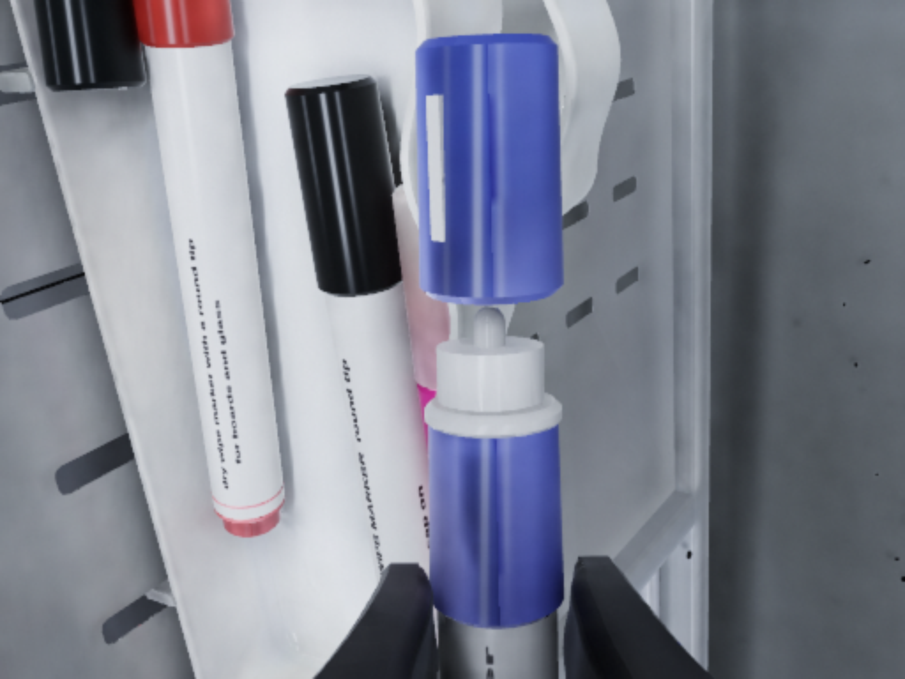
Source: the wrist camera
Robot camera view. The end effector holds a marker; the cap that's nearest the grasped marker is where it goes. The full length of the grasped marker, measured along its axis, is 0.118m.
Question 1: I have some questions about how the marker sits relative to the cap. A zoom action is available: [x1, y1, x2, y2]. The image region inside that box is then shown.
[270, 219, 730, 679]
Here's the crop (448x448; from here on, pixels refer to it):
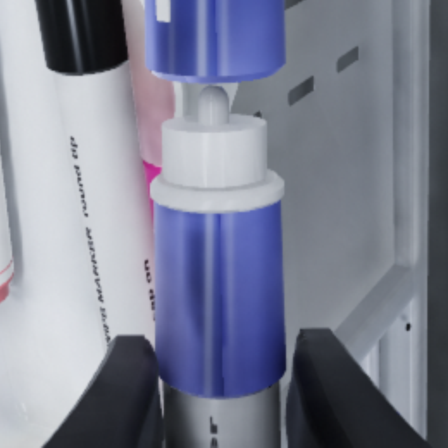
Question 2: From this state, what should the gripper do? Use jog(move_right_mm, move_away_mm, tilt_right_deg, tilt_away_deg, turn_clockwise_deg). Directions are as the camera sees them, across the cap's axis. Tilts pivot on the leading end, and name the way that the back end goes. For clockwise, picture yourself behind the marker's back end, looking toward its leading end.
jog(0.4, -0.8, 0, 4, 0)
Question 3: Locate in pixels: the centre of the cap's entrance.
(215, 70)
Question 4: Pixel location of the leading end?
(212, 84)
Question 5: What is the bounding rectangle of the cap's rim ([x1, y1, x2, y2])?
[157, 59, 274, 82]
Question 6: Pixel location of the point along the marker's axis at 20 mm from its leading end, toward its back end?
(216, 236)
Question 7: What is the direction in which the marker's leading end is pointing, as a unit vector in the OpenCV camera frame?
[-0.03, -0.98, -0.17]
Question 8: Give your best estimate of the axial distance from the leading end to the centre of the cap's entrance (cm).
0.20
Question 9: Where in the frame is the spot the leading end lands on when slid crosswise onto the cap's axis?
(216, 86)
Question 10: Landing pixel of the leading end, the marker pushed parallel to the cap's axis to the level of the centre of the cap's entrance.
(212, 69)
